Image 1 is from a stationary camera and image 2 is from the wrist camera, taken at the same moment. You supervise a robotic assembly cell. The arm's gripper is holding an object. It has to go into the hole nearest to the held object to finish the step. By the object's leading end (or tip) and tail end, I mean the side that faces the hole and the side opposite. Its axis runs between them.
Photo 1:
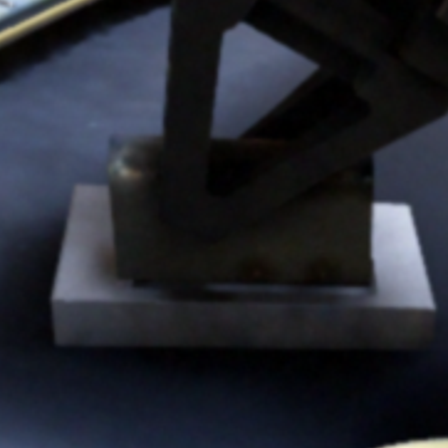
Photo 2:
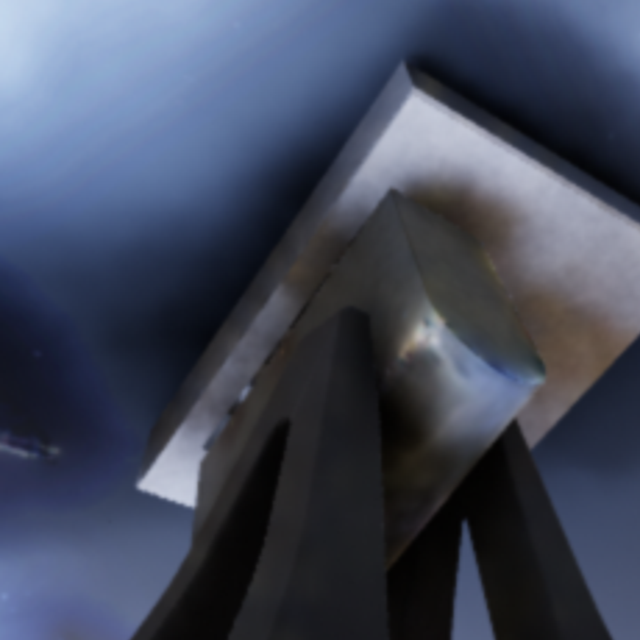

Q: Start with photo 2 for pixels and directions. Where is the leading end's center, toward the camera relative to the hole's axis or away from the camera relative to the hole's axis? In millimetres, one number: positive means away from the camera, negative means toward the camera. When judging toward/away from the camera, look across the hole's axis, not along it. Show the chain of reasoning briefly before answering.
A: Photo 2: leading end at x=337, y=355, hole at x=339, y=352
Photo 1: leading end at x=249, y=264, hole at x=256, y=272
Let g be the gap along the axis, d the offset away from photo 2's camera, and s the offset to the right in photo 2
s ≈ -0.4 mm
In photo 2 it looks 0.4 mm out along the axis: 0.66 g + 0.75 d = 0.4
In photo 1 it looks -1.7 mm across the axis (right is positive): 0.82 d - 0.58 s = -1.7
Solving: g = 3.3 mm, d = -2.4 mm
=> -2.4

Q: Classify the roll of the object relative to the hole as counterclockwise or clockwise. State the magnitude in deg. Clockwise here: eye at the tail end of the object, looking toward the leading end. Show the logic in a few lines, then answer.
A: Across its leading end, its midline runs from x=286, y=335 to x=384, y=373
Matched to the hole, that would run from x=286, y=335 to x=384, y=373
So it's rolled about 0°
=> 0°

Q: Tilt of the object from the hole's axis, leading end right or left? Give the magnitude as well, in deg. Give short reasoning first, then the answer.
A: Leading end at x=337, y=355
10 mm back along its center line: x=343, y=399
If it were straight, that would be at x=338, y=399
The difference has a component of 4.4 px right
At about 6.35 px/mm, that's 4.4 / 6.35 = 0.7 mm
Its tail end leans asin(0.7 / 10) = 4° that way, so its leading end points left
=> left, 4°

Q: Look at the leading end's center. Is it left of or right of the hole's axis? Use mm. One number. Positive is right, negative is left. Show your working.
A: Leading end at x=337, y=355, hole at x=339, y=352
Gap along the axis ≈ 3.2 mm
Pushed straight in, it lands at x=336, y=342
Its miss has a component of 2.3 px left
Scale that way ≈ 5.67 px/mm
Offset = 2.3 / 5.67 = 0.4 mm
=> -0.4
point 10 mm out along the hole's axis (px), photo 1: x=256, y=240
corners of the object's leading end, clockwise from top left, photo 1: x=122, y=246, x=365, y=250, x=372, y=282, x=118, y=280
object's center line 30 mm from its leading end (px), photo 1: x=247, y=162
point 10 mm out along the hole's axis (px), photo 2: x=341, y=395
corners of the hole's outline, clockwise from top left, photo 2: x=390, y=186, x=494, y=243, x=297, y=486, x=199, y=451
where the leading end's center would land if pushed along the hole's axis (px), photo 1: x=249, y=274

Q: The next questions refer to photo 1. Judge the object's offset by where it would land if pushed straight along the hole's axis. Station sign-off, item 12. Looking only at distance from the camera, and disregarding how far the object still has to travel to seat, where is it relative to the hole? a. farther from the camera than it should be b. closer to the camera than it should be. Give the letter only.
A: b

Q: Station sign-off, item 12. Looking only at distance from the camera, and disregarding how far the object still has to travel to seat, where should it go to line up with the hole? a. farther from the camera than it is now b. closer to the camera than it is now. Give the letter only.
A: a
